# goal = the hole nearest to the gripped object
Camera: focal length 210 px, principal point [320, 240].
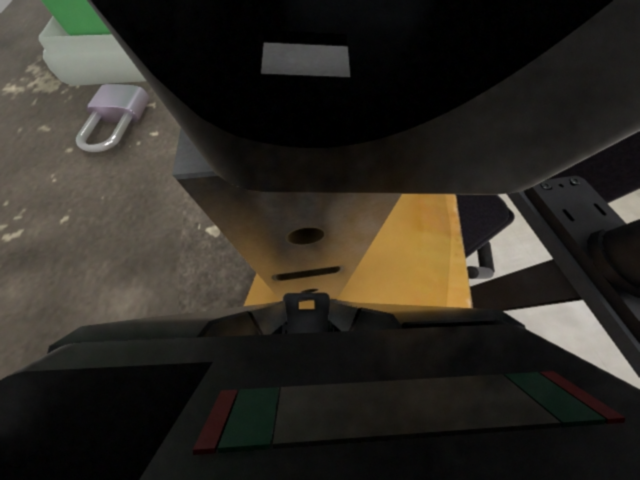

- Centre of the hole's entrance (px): [308, 273]
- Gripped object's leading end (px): [306, 292]
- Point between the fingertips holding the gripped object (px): [306, 312]
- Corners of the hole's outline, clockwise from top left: [273, 275], [341, 265], [339, 272], [277, 281]
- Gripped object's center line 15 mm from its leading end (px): [307, 323]
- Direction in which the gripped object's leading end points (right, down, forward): [-0.04, -0.92, 0.38]
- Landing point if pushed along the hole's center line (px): [304, 278]
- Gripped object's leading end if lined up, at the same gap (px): [310, 288]
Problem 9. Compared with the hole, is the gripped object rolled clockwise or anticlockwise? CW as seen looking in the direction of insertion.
Clockwise
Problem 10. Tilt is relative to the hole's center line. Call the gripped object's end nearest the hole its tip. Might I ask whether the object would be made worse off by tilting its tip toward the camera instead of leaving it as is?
Yes
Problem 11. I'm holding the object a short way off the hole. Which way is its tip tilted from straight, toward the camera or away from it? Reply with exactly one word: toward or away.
toward
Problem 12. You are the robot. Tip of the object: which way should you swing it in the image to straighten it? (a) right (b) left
b
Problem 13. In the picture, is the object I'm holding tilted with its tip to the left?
No
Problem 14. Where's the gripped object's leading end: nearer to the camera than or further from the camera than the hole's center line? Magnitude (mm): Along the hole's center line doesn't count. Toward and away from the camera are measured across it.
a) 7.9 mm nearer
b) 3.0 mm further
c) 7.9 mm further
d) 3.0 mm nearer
c
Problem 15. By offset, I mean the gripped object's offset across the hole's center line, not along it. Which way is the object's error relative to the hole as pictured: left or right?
Left
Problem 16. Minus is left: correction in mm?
2.3 mm
